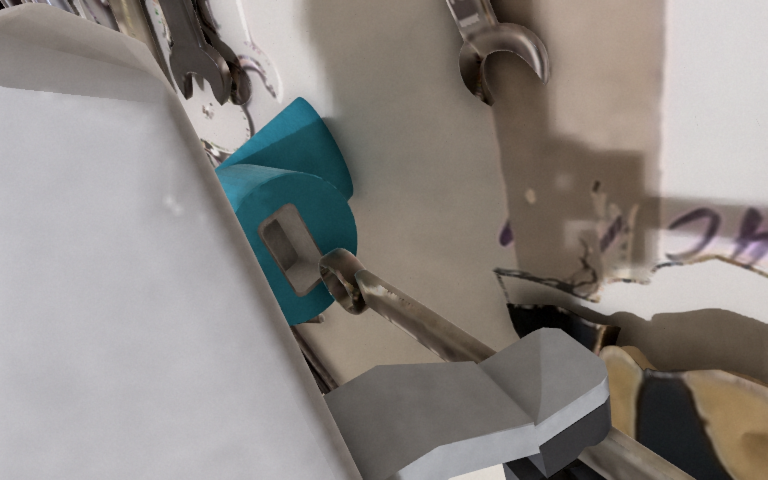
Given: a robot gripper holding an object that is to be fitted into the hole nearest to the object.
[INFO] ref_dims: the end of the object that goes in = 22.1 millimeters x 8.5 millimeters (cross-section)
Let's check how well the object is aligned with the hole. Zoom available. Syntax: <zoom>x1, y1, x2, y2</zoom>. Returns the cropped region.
<zoom>170, 100, 500, 430</zoom>
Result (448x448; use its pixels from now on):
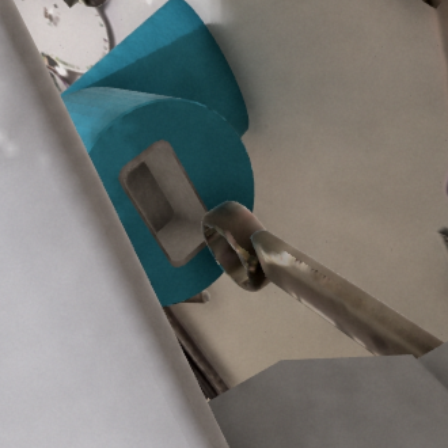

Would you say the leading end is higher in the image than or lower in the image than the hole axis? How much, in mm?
2.2 mm lower

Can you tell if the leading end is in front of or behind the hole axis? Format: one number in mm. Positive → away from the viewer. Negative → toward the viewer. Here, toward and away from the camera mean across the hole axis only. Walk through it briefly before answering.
Leading end at (216, 231), hole at (170, 205)
Gap along the axis ≈ 2.3 mm
Pushed straight in, it lands at (211, 229)
Its miss has a component of 47.3 px away from the viewer
Scale that way ≈ 3.42 px/mm
Offset = 47.3 / 3.42 = 13.8 mm
=> 13.8

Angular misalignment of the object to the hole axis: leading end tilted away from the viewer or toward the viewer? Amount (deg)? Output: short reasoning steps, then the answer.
Leading end at (216, 231)
50 mm back along its center line: (344, 313)
If it were straight, that would be at (357, 284)
The difference has a component of 1.3 px toward the viewer
At about 3.46 px/mm, that's 1.3 / 3.46 = 0.4 mm
Its rear end leans asin(0.4 / 50) = 0° that way
=> 0°

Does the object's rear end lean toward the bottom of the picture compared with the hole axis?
Yes

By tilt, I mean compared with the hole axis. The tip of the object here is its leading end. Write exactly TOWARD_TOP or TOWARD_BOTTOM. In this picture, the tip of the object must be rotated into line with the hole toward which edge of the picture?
TOWARD_BOTTOM

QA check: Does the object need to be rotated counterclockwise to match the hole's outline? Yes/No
Yes

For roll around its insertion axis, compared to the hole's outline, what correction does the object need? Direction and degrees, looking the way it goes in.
Counterclockwise 4°
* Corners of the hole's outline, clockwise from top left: (119, 177), (165, 141), (216, 230), (175, 266)
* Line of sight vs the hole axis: 33°
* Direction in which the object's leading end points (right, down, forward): [-0.58, -0.28, 0.77]
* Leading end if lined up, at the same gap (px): (175, 206)
